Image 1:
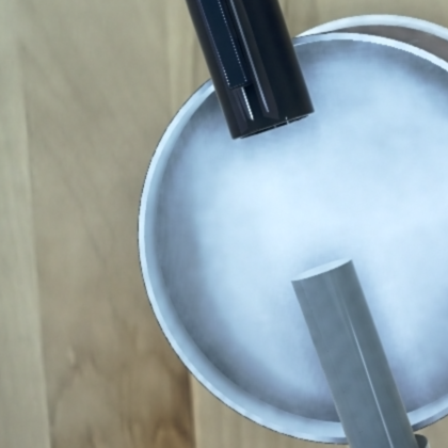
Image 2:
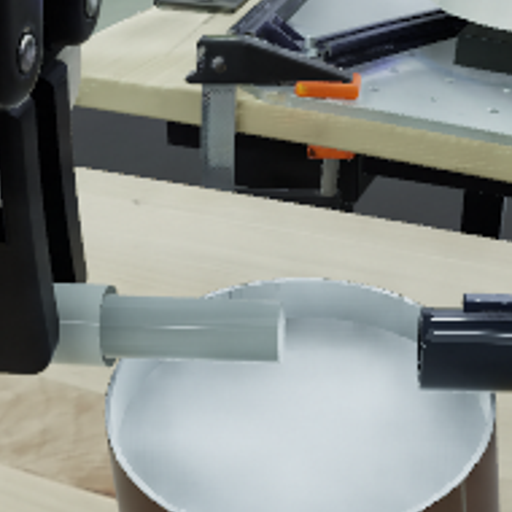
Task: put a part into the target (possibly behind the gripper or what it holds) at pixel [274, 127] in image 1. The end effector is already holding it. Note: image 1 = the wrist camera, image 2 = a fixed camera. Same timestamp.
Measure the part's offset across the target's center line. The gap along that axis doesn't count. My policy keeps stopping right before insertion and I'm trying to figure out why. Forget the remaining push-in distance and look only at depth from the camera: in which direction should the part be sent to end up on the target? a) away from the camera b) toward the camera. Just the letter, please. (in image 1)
a
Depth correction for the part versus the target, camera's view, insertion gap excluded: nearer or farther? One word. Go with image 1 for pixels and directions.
farther
